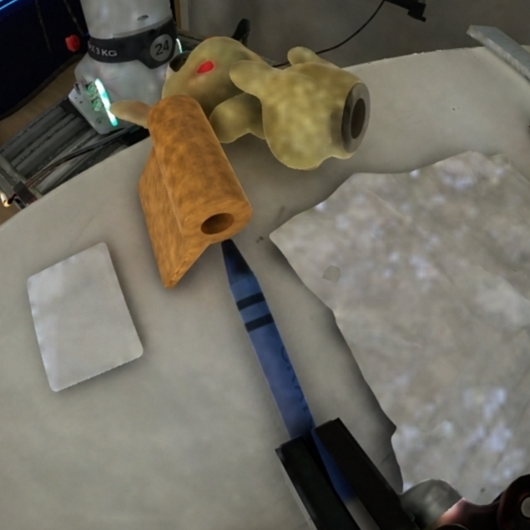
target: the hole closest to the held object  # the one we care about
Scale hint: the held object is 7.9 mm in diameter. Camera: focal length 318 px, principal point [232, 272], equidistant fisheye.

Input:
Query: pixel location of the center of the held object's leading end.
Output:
[226, 240]
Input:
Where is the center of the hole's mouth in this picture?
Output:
[217, 224]
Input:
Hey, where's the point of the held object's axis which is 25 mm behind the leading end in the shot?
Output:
[260, 325]
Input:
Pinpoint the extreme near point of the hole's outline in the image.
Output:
[213, 215]
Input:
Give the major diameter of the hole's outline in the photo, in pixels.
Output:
36
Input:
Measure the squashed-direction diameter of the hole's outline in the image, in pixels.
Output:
18
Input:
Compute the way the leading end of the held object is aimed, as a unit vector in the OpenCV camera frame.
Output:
[-0.37, -0.91, 0.20]
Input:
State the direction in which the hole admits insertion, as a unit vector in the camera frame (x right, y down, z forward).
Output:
[-0.34, -0.86, 0.38]
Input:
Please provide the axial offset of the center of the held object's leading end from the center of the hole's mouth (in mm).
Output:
6.3
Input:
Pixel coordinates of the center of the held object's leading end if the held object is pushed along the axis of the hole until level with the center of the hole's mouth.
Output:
[218, 223]
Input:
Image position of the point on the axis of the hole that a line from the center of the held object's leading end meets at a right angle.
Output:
[224, 241]
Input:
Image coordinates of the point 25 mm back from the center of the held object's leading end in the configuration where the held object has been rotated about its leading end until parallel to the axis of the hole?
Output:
[259, 323]
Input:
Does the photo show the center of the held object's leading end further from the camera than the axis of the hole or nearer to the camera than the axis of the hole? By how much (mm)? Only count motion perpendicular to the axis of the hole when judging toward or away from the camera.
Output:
0.3 mm nearer
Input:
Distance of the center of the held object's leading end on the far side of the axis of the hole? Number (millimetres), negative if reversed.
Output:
-0.3
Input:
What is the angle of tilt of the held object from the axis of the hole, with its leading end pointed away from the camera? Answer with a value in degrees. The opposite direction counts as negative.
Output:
-10
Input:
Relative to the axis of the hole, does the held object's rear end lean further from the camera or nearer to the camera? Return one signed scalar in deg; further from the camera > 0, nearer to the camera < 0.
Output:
10
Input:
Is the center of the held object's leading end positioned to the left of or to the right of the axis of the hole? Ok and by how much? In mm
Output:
0.4 mm right
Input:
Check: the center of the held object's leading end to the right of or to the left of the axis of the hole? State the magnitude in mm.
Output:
0.4 mm right
